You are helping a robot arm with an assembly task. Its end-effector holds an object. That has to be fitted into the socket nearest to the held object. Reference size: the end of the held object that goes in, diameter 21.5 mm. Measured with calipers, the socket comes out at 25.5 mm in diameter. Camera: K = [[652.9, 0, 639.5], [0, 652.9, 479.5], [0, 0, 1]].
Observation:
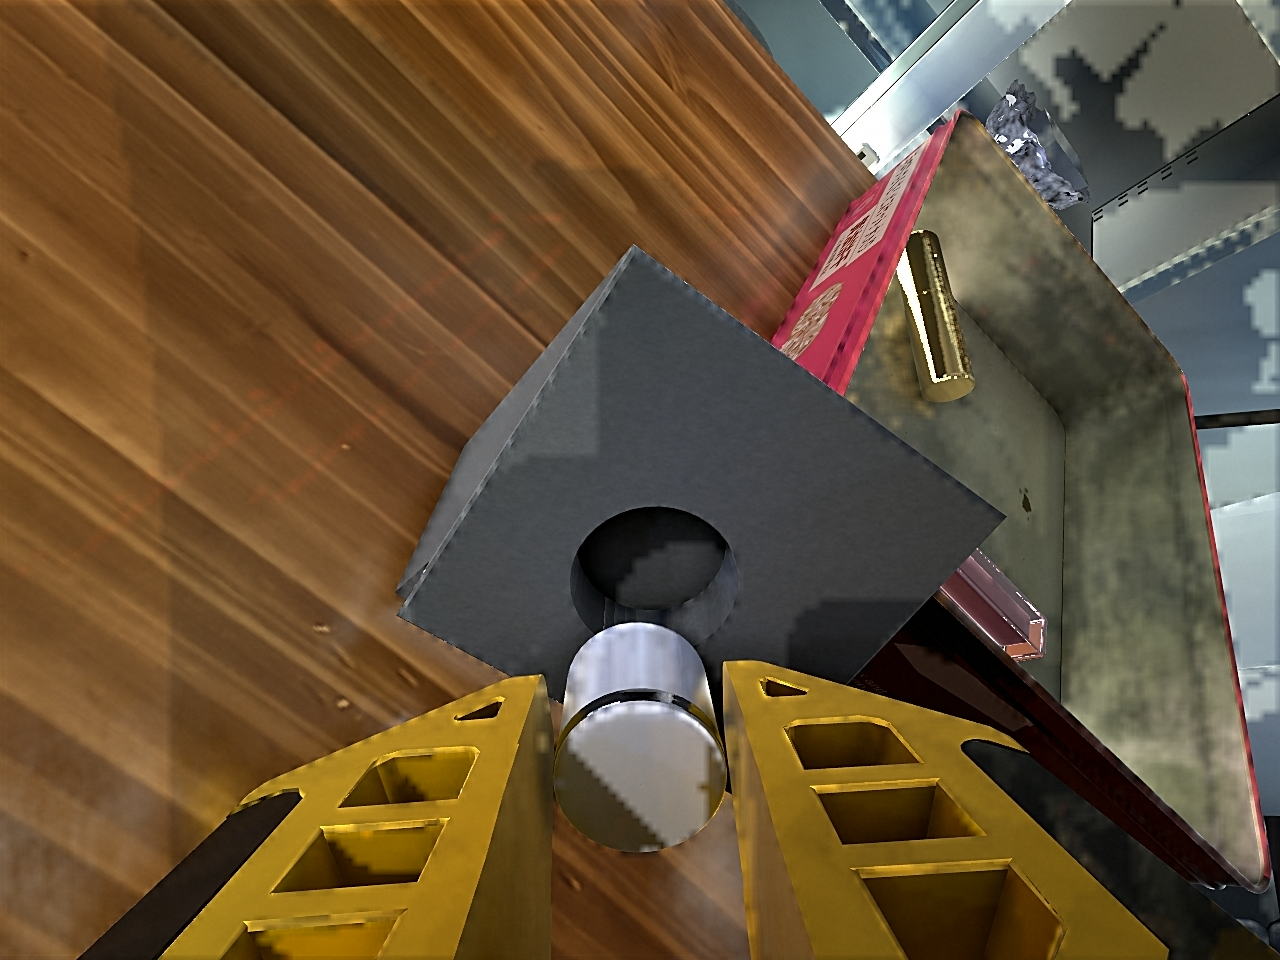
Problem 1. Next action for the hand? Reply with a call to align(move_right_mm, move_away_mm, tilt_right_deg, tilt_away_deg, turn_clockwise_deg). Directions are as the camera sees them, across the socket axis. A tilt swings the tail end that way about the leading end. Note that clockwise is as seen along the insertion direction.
align(3.3, -15.8, -1, 5, 0)
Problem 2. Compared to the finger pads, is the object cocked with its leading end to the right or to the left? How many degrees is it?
0°
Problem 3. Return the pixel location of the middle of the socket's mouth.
(654,584)
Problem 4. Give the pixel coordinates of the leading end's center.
(636,682)
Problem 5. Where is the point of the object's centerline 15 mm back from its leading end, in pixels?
(639,746)
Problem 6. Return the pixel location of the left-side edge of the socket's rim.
(569,587)
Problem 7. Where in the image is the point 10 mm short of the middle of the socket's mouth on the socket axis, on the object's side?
(656,620)
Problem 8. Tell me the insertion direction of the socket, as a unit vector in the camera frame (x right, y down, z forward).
[-0.02, -0.35, 0.94]
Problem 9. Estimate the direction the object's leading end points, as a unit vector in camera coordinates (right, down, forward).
[-0.03, -0.26, 0.96]
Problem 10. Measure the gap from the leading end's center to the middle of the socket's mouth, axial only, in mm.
2.7
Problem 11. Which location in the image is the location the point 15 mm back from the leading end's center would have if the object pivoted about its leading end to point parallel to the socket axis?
(638,754)
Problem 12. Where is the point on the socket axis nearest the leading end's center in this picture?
(654,593)
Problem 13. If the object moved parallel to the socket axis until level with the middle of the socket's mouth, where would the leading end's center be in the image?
(636,672)
